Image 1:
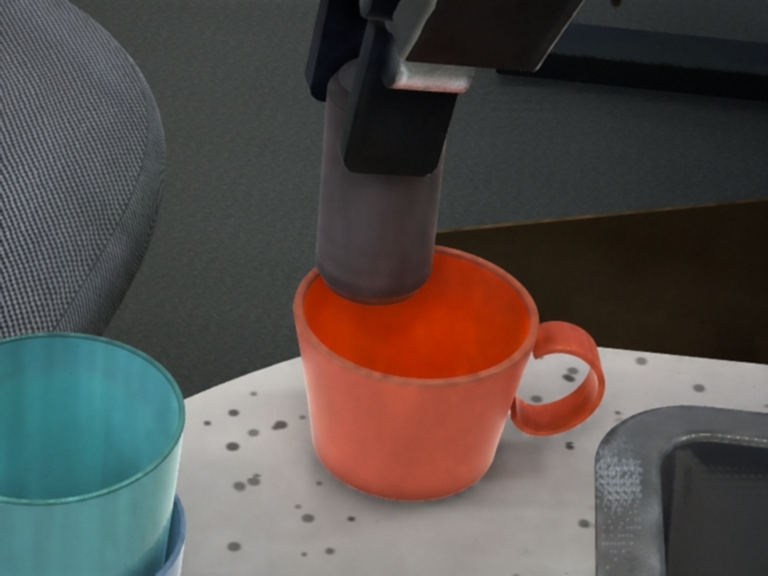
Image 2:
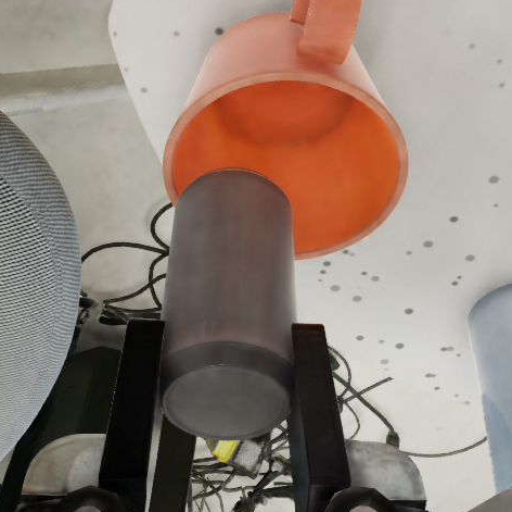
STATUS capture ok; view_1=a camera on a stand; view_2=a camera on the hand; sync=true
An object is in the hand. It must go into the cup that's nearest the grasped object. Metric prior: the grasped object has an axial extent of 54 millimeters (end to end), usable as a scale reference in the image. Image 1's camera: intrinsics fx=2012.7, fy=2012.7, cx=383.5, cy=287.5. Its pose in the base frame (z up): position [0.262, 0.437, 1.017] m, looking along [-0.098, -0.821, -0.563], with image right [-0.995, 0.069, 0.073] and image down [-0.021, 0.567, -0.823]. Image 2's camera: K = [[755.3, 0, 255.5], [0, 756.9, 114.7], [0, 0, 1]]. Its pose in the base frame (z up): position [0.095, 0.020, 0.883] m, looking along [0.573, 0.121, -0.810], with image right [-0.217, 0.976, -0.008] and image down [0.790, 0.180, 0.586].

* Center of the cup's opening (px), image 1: (416, 309)
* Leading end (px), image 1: (372, 277)
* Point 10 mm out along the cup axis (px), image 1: (420, 273)
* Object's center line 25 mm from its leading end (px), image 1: (380, 188)
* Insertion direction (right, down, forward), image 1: [-0.07, 0.82, 0.56]
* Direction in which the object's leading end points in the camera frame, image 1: [-0.08, 0.82, 0.57]
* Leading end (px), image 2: (233, 204)
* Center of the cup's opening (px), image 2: (285, 176)
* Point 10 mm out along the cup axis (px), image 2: (286, 205)
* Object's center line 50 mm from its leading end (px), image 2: (226, 387)
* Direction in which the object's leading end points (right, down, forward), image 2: [0.00, -0.58, 0.81]
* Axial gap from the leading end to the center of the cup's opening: 2 mm
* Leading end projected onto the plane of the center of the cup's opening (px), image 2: (234, 199)
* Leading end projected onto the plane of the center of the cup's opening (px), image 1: (371, 283)

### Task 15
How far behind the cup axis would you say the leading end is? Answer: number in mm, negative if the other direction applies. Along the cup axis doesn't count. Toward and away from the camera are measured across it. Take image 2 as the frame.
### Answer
8

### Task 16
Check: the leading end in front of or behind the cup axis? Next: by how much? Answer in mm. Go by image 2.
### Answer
Behind, 8 mm

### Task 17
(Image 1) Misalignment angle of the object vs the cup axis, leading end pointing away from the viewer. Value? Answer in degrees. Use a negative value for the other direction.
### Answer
0
